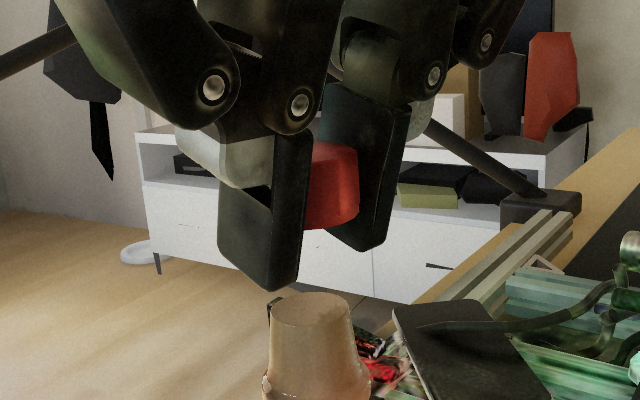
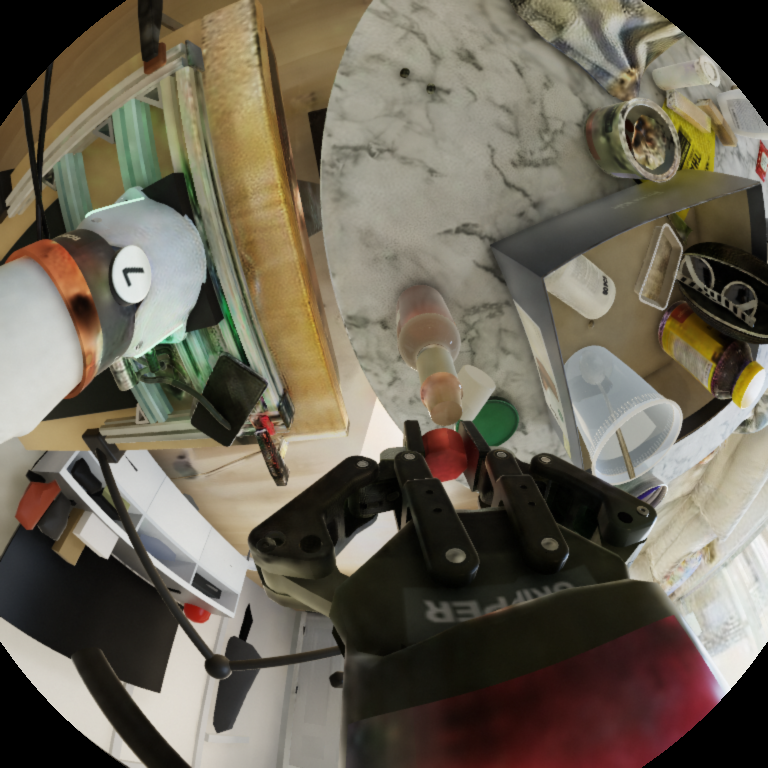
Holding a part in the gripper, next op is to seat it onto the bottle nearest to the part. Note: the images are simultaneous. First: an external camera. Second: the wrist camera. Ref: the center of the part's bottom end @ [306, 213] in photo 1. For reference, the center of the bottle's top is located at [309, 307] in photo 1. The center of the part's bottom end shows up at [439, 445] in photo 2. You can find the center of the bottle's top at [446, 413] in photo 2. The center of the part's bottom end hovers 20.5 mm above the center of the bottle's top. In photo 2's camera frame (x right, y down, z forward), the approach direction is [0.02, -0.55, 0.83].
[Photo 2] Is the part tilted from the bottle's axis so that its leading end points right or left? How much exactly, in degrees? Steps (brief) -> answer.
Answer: Leading end at [439, 445]
10 mm back along its center line: [442, 460]
If it were straight, that would be at [442, 460]
The difference has a component of 0.2 px right
At about 2.04 px/mm, that's 0.2 / 2.04 = 0.1 mm
Its back end leans asin(0.1 / 10) = 1° that way, so its leading end points left
Final answer: Left, 1°
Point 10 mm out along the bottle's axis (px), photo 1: [305, 267]
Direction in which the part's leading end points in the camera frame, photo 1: [0.07, 0.96, 0.28]
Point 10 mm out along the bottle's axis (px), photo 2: [449, 425]
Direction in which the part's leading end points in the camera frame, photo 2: [0.01, -0.55, 0.84]
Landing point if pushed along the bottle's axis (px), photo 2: [435, 420]
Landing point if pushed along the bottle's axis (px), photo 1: [313, 294]
